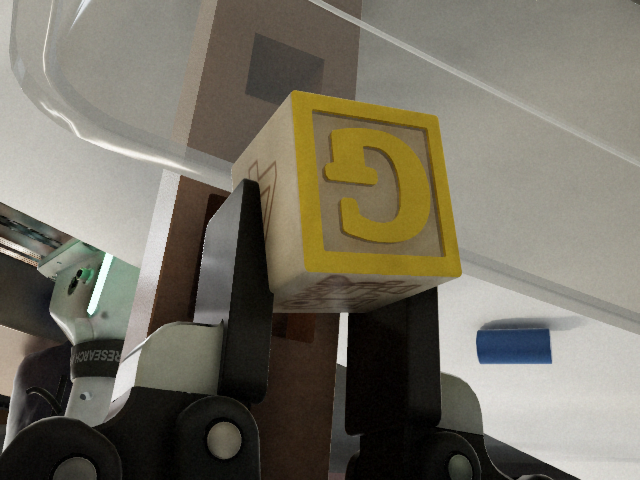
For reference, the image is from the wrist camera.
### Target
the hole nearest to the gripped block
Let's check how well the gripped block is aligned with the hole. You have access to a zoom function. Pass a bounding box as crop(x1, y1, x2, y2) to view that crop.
crop(150, 100, 460, 410)
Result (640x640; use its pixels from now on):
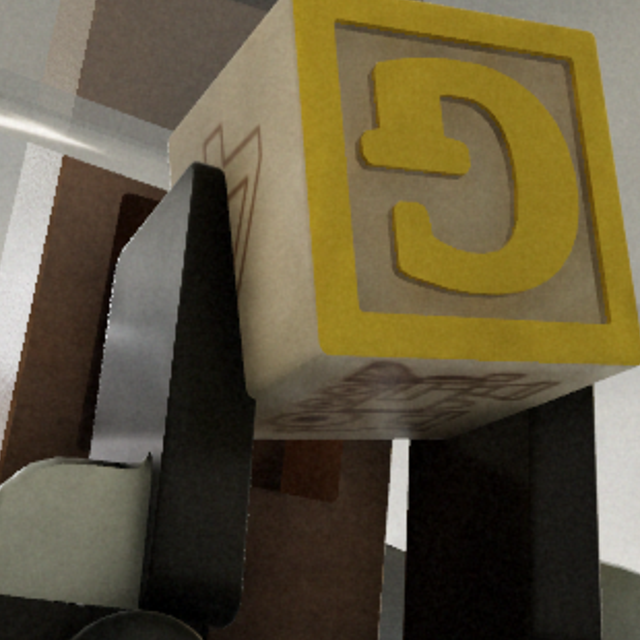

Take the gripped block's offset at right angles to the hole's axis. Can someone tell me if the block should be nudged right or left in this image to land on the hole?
It should be nudged left.

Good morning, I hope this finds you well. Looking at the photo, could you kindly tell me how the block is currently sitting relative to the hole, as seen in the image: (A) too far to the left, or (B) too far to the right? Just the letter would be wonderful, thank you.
B

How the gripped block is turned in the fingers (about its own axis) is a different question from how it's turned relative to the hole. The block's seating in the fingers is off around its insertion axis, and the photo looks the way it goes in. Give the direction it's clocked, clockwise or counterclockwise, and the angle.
counterclockwise, 11°

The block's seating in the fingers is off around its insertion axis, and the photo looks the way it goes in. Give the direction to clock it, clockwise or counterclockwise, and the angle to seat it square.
clockwise, 11°

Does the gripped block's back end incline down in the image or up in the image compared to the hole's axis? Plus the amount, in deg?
4 degrees down

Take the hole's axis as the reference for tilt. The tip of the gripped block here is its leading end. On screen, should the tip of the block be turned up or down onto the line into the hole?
down

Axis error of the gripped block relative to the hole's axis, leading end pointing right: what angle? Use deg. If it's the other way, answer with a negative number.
-1

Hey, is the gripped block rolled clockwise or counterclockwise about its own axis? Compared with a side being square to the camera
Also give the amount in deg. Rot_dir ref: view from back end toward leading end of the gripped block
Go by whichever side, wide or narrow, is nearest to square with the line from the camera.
35 degrees clockwise

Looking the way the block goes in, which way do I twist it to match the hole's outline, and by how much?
Clockwise, 12°

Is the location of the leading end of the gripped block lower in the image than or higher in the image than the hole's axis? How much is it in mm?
1.0 mm lower

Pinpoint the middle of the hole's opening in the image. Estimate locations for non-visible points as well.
(228, 346)

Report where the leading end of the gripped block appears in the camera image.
(311, 291)

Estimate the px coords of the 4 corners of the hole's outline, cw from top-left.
(122, 190), (359, 258), (337, 505), (75, 449)

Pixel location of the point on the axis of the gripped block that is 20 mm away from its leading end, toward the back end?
(410, 221)

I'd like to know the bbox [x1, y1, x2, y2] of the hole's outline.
[75, 190, 359, 505]

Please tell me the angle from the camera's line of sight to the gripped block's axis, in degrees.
30

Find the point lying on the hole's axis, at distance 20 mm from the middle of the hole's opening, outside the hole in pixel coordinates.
(299, 279)

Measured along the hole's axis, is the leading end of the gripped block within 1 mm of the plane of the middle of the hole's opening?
No

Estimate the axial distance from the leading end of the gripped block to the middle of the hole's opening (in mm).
20.0

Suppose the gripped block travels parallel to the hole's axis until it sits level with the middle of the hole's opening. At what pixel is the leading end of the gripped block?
(239, 356)

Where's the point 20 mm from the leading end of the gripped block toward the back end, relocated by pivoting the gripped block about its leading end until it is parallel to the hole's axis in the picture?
(406, 205)

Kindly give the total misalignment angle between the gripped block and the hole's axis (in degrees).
4

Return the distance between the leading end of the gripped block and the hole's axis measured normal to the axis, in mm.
1.6
